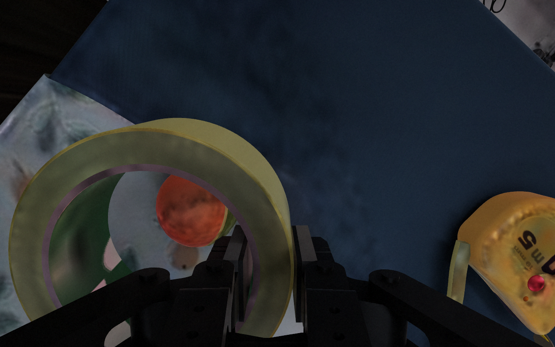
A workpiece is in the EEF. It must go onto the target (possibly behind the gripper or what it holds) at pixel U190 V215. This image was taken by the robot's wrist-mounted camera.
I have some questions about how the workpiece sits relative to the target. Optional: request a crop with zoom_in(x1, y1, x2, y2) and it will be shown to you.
zoom_in(0, 27, 320, 347)
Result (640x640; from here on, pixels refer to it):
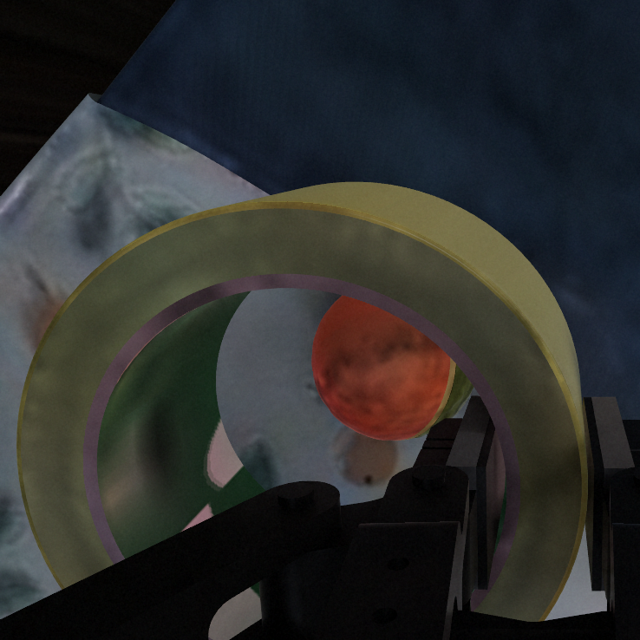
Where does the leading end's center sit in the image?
(368, 395)
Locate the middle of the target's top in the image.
(381, 377)
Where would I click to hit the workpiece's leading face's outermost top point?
(355, 181)
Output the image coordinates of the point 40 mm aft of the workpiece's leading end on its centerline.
(315, 469)
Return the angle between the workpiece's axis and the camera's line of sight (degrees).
25°
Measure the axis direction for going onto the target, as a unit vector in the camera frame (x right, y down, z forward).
[-0.05, -0.14, 0.99]
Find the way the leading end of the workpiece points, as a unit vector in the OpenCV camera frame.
[0.01, -0.22, 0.98]
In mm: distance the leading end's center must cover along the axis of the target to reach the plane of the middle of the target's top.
17.7 mm
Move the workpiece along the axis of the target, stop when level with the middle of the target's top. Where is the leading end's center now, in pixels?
(381, 377)
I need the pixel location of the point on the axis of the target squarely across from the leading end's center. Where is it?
(368, 395)
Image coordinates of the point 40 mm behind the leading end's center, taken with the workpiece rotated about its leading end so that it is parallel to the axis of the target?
(325, 453)
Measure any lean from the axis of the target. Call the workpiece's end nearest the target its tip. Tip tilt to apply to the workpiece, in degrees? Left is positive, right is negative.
+3°
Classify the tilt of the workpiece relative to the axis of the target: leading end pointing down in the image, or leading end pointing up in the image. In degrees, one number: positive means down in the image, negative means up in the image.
-5
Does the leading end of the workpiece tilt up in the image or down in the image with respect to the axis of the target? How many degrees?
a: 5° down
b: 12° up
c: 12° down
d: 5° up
d
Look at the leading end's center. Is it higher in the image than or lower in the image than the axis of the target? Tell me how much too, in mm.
0.0 mm
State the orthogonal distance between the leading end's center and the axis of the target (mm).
0.0 mm
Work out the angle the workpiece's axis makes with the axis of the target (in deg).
6°
